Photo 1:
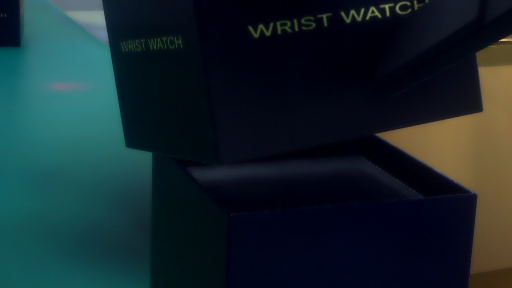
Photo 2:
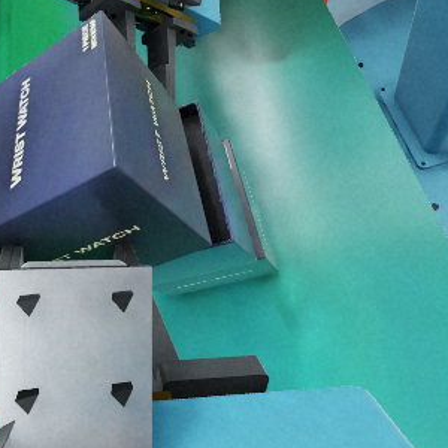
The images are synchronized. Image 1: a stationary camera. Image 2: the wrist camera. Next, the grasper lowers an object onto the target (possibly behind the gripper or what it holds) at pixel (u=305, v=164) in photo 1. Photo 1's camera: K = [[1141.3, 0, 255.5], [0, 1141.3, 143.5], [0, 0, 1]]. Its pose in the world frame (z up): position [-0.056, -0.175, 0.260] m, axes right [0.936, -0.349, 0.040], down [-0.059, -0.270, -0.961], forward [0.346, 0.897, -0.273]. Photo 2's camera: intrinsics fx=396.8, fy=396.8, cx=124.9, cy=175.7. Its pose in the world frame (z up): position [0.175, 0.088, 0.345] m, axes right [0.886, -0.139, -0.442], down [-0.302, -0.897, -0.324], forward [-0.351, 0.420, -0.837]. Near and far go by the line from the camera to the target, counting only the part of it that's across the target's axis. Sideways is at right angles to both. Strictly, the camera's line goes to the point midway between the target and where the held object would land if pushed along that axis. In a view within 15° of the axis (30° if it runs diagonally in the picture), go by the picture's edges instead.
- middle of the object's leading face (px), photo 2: (119, 199)
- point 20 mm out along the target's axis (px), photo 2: (127, 177)
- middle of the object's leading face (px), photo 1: (293, 131)

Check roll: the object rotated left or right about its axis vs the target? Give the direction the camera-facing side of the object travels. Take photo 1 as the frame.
right

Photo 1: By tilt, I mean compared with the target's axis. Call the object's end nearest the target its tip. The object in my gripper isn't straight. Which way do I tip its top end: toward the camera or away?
Toward the camera.

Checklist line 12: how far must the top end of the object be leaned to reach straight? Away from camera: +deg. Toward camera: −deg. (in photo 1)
-8°
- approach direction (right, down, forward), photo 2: [0.44, 0.32, 0.84]
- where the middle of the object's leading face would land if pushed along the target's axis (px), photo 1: (291, 173)
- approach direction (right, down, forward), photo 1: [-0.04, 0.96, 0.27]
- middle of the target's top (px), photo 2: (142, 188)

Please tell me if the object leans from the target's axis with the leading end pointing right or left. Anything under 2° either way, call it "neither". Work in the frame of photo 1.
right

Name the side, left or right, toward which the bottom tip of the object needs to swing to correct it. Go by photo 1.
left
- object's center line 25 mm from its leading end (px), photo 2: (90, 178)

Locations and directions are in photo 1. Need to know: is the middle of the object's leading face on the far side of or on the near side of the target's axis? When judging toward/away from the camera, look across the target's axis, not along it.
near side

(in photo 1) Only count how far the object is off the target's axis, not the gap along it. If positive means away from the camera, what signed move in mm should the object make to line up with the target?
+11.8 mm
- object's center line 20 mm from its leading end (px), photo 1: (285, 72)
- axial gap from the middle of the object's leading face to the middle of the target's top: 15.3 mm
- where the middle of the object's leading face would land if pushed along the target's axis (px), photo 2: (130, 206)
